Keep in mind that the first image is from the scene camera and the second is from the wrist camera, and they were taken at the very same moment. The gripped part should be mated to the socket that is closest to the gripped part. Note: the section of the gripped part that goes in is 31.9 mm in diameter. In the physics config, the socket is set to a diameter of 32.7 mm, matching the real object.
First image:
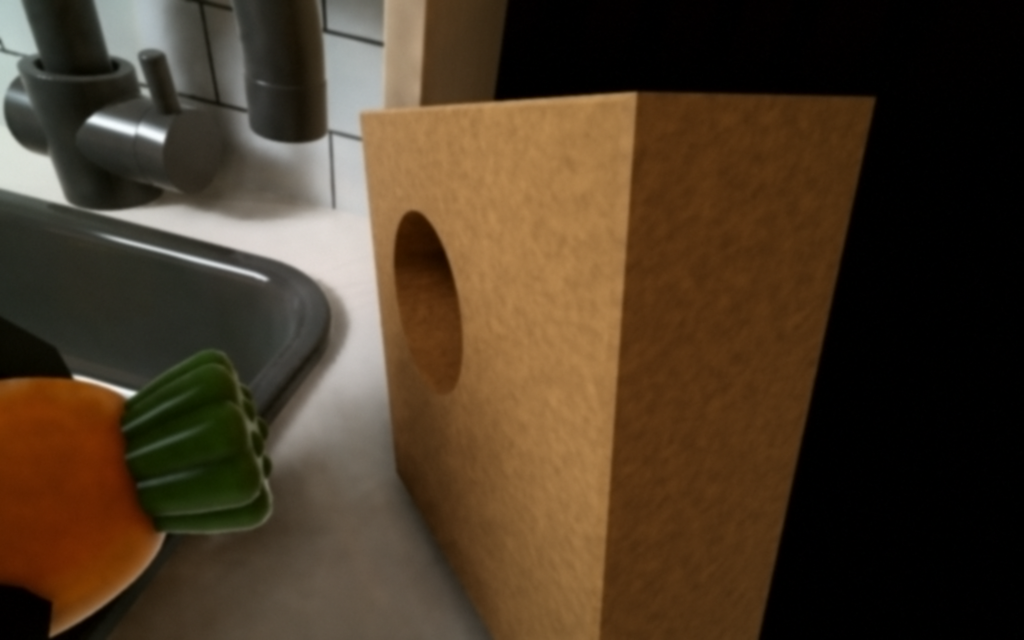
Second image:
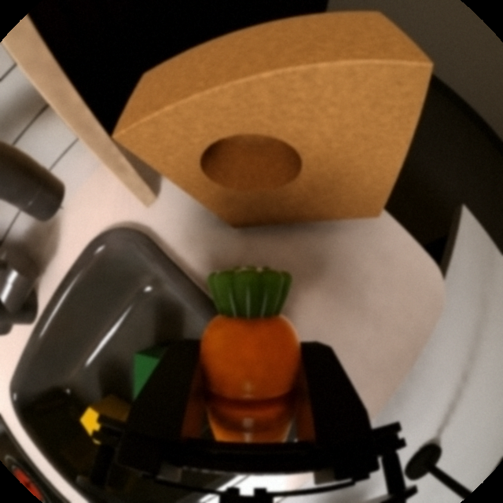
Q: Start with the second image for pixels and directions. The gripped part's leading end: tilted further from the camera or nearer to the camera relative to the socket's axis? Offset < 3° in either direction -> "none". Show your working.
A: Leading end at (249, 264)
50 mm back along its center line: (250, 391)
If it were straight, that would be at (246, 395)
The difference has a component of 3.5 px further from the camera
At about 0.97 px/mm, that's 3.5 / 0.97 = 3.6 mm
Its rear end leans asin(3.6 / 50) = 4° that way, so its leading end points nearer to the camera
So: Nearer

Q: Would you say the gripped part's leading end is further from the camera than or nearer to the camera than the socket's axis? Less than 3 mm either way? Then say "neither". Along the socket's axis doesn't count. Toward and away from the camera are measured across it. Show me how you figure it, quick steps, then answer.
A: The second image: leading end at (249, 264), socket at (251, 167)
The first image: leading end at (268, 426), socket at (423, 304)
Let g be the gap along the axis, d the offset away from the second image's camera, and s the offset to the right in the second image
s ≈ 0.6 mm
In the second image it looks 34.8 mm out along the axis: 0.83 g + 0.56 d = 34.8
In the first image it looks 16.3 mm across the axis (down is positive): 0.76 d + 0.65 s = 16.3
Solving: g = 27.8 mm, d = 20.9 mm
So: Further
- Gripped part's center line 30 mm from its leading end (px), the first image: (57, 494)
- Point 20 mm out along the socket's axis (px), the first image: (304, 326)
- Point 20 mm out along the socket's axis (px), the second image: (249, 225)
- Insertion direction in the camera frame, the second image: [0.02, -0.97, 0.23]
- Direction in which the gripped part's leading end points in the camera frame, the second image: [-0.01, -0.99, 0.16]
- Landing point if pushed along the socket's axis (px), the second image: (251, 196)
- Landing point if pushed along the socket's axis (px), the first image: (418, 388)

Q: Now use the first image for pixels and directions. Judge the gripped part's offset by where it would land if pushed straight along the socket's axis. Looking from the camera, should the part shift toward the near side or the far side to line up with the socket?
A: Near side

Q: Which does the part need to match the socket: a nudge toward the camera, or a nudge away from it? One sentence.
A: It needs a nudge toward the camera.
